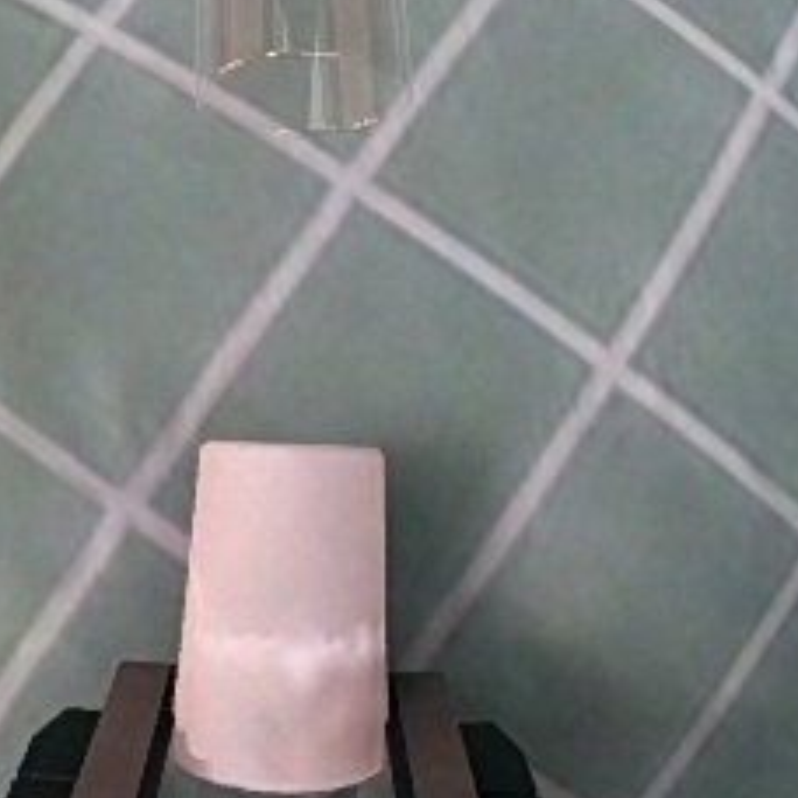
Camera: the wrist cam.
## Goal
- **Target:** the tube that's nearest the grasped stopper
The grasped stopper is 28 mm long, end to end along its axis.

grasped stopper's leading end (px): (292, 445)
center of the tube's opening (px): (304, 101)
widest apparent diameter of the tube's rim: 198 px
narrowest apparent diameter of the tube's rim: 75 px
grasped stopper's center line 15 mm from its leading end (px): (285, 615)
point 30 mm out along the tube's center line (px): (313, 429)
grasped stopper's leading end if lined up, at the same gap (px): (313, 444)
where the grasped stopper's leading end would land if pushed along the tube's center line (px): (284, 103)
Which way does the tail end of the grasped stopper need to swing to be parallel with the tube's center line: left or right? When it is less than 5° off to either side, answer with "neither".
neither
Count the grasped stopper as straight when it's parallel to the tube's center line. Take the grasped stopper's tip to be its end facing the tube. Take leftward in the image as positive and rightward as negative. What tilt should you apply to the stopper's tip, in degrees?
3°
